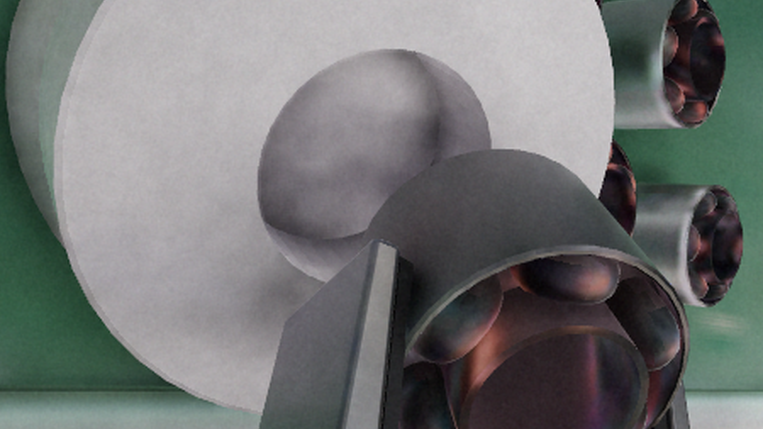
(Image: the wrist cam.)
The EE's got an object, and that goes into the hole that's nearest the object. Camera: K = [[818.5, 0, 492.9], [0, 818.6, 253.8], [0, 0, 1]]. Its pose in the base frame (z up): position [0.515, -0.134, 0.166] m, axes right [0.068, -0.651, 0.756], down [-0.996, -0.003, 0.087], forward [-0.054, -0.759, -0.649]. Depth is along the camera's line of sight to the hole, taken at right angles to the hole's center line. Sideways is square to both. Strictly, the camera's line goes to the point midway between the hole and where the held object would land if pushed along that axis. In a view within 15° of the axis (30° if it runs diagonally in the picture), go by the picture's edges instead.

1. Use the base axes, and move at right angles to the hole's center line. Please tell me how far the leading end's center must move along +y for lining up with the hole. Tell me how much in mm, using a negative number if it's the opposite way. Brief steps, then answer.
Move down in the image ≈ -0.5 mm, along [-0.79, 0.44, -0.42]
Move farther from the camera ≈ -13.9 mm, along [-0.50, -0.86, 0.04]
y: -0.5 × 0.44 + -13.9 × -0.86 = 11.7 mm
Answer: 11.7

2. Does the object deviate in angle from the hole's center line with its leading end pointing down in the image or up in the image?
Up

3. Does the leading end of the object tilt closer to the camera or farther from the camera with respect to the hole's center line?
Farther

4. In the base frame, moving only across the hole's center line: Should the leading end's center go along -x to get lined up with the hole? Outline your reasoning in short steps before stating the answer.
Move down in the image ≈ -0.5 mm, along [-0.79, 0.44, -0.42]
Move farther from the camera ≈ -13.9 mm, along [-0.50, -0.86, 0.04]
x: -0.5 × -0.79 + -13.9 × -0.5 = 7.3 mm
Answer: No

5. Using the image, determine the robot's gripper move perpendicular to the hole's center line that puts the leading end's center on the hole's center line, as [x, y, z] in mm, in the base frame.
[7.4, 11.8, -0.3]

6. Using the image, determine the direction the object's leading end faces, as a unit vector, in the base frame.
[0.43, -0.44, -0.78]

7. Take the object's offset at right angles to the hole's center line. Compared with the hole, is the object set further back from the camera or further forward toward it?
Further back

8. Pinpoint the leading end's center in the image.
(484, 268)

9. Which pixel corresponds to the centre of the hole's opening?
(382, 174)

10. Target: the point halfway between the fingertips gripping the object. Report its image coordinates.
(487, 342)

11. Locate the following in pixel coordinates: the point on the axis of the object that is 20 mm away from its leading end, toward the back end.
(518, 335)

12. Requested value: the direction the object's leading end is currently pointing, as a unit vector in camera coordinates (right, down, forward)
[-0.28, -0.50, 0.82]

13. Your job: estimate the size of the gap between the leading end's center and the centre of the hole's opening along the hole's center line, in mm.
22.2

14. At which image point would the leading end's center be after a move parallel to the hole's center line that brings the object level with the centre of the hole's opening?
(427, 218)
